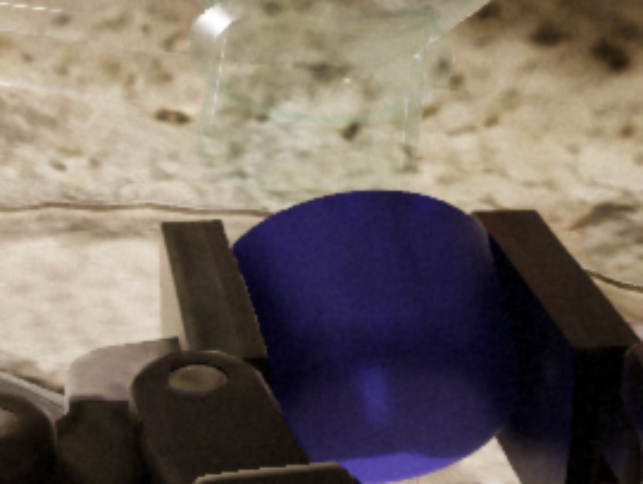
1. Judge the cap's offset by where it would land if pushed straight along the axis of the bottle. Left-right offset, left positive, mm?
-7 mm
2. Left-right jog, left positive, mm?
7 mm
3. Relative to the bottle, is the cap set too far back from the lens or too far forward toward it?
Too far back from the lens, 2 mm.
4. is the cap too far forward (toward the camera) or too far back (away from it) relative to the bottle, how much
too far back, 2 mm
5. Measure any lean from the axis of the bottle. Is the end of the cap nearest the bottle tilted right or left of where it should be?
left
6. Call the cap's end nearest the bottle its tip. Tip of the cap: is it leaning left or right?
Left.
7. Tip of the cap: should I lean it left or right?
Right.
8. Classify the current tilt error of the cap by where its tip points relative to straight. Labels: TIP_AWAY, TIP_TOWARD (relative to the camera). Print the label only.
TIP_AWAY
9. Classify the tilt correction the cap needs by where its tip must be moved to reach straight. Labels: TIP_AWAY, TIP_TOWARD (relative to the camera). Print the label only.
TIP_TOWARD
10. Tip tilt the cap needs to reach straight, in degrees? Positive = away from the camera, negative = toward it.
-15°
